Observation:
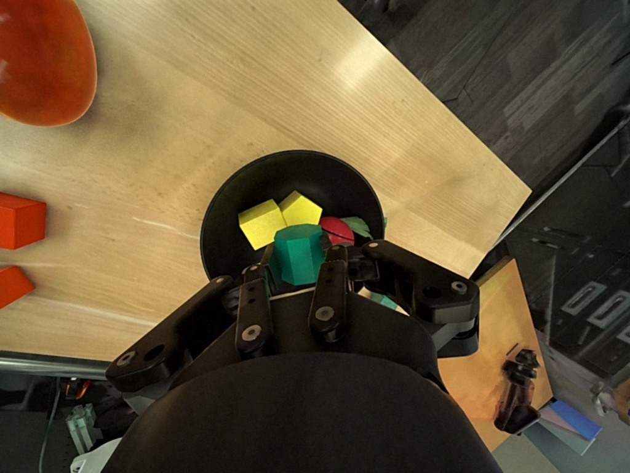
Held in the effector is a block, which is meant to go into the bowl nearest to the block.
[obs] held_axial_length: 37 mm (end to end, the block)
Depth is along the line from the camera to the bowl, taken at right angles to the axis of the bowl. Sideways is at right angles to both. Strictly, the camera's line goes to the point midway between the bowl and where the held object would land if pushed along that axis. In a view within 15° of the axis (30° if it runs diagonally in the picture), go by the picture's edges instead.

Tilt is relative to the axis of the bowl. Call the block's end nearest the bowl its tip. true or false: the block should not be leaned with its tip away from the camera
true

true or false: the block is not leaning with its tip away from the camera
false

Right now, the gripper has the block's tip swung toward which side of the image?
Right

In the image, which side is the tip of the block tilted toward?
Right

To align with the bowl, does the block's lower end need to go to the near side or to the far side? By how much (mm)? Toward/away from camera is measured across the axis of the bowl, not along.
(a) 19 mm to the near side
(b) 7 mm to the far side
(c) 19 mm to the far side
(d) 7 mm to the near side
b

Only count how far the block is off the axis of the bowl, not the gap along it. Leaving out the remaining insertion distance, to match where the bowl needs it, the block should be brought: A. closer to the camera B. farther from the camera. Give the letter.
B

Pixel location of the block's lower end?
(301, 243)

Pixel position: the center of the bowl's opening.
(302, 248)

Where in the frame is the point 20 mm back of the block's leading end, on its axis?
(301, 253)

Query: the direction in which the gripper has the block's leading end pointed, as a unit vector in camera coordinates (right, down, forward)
[-0.06, -0.33, 0.94]

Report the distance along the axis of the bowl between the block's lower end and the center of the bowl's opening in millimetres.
4 mm

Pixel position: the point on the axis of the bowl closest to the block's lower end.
(303, 250)

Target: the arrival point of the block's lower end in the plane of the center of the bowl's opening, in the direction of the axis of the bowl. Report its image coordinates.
(300, 242)
